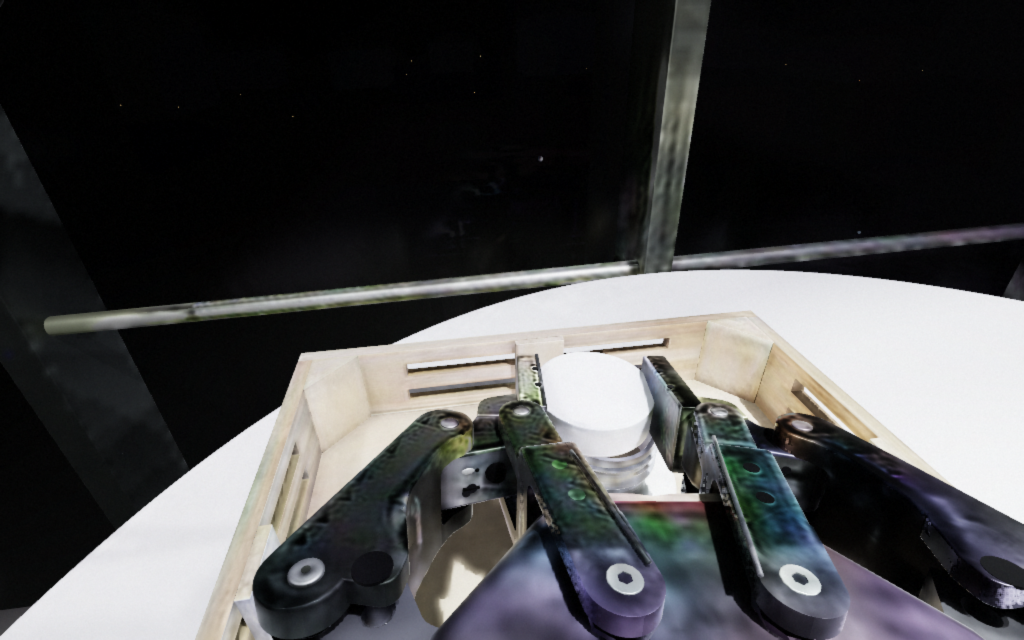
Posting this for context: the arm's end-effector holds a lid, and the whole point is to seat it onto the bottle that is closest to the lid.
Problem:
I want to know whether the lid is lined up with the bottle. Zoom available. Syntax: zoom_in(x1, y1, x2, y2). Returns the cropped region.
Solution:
zoom_in(430, 290, 710, 570)
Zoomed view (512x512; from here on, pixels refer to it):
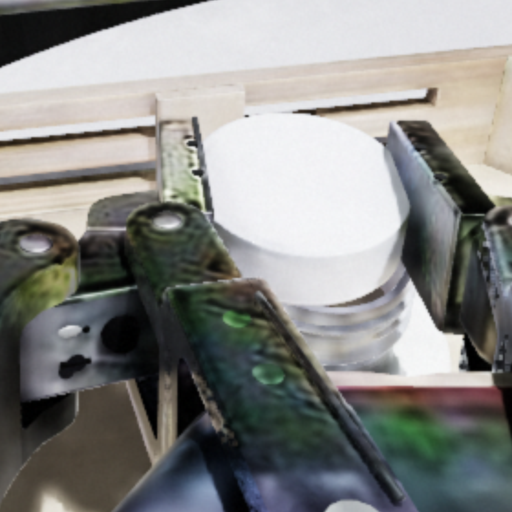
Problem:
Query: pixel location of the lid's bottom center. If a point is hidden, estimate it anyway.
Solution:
(292, 224)
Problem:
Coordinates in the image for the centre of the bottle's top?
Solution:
(324, 245)
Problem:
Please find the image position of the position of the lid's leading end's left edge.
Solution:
(187, 207)
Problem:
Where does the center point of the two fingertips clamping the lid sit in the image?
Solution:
(287, 164)
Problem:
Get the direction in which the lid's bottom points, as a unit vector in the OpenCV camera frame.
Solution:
[-0.02, 0.85, 0.53]
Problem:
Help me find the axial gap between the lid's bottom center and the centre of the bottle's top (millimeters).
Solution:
11 mm
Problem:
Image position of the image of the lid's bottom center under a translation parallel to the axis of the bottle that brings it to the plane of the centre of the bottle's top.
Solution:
(288, 267)
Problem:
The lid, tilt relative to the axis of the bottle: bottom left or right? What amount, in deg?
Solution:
Left, 1.8°
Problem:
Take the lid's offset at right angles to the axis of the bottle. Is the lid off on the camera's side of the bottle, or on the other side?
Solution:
the camera's side
